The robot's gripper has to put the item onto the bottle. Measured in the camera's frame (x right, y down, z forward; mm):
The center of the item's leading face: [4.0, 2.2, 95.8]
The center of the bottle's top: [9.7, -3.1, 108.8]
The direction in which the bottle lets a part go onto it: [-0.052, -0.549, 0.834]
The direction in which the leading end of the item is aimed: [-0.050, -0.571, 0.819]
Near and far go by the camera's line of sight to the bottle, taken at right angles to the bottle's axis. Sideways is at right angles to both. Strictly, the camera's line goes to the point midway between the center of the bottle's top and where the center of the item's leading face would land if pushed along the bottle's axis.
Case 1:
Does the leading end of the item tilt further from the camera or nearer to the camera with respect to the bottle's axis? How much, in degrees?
Nearer, 1°
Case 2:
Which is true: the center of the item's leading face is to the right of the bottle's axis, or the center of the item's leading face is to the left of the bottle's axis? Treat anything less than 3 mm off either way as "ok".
Left
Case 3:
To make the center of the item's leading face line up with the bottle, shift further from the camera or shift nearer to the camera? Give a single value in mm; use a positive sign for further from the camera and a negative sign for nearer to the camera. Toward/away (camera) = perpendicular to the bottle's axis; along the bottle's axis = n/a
4
